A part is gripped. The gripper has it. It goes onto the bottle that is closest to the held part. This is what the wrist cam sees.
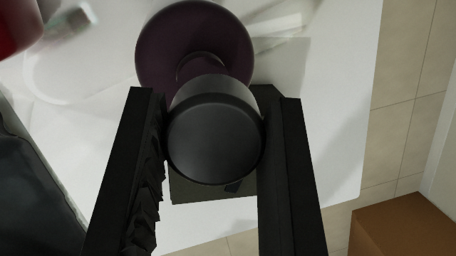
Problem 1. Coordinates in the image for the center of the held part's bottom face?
(214, 116)
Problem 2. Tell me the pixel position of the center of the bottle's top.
(204, 83)
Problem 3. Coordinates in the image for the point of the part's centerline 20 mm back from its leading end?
(213, 141)
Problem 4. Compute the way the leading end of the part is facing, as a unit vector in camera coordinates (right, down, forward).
[-0.03, -0.45, 0.89]
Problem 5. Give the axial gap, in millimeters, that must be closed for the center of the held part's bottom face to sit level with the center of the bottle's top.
33 mm
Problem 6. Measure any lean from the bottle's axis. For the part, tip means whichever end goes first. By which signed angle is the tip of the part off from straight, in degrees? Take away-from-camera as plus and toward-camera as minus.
+6°
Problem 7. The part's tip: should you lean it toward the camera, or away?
toward
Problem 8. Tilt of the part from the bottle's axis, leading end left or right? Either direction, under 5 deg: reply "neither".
Right
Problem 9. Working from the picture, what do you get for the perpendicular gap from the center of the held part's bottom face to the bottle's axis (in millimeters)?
2 mm
